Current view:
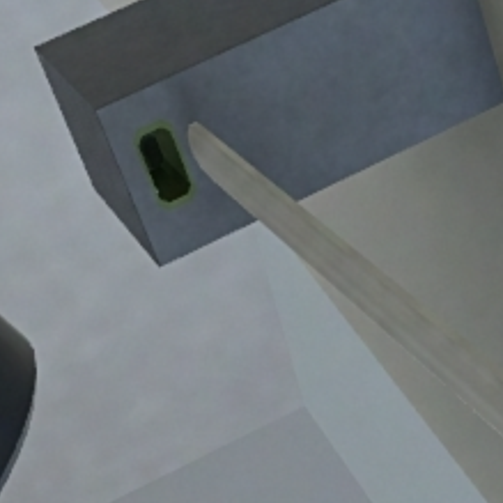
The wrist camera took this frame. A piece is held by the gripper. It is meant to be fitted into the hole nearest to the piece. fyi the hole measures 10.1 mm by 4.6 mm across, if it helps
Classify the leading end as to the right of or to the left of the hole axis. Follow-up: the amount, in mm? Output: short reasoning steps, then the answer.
Leading end at x=194, y=142, hole at x=165, y=165
Gap along the axis ≈ 4.6 mm
Pushed straight in, it lands at x=184, y=132
Its miss has a component of 19.8 px to the right
Scale that way ≈ 7.41 px/mm
Offset = 19.8 / 7.41 = 2.7 mm
=> 2.7 mm right
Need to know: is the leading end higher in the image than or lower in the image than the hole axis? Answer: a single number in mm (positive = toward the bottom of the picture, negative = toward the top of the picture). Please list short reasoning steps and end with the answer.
Leading end at x=194, y=142, hole at x=165, y=165
Gap along the axis ≈ 4.6 mm
Pushed straight in, it lands at x=184, y=132
Its miss has a component of 30.7 px toward the top of the picture
Scale that way ≈ 7.36 px/mm
Offset = 30.7 / 7.36 = 4.2 mm
=> -4.2
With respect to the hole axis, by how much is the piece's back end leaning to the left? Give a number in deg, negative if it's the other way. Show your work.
Leading end at x=194, y=142
50 mm back along its center line: x=350, y=274
If it were straight, that would be at x=344, y=276
The difference has a component of 6.4 px to the right
At about 9.29 px/mm, that's 6.4 / 9.29 = 0.7 mm
Its back end leans asin(0.7 / 50) = 1° that way, so its leading end points to the left
=> -1
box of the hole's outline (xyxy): [138, 128, 190, 201]
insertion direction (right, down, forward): [-0.35, -0.32, 0.88]
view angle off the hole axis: 24°
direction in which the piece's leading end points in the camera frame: [-0.36, -0.32, 0.88]
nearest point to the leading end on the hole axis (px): x=175, y=175
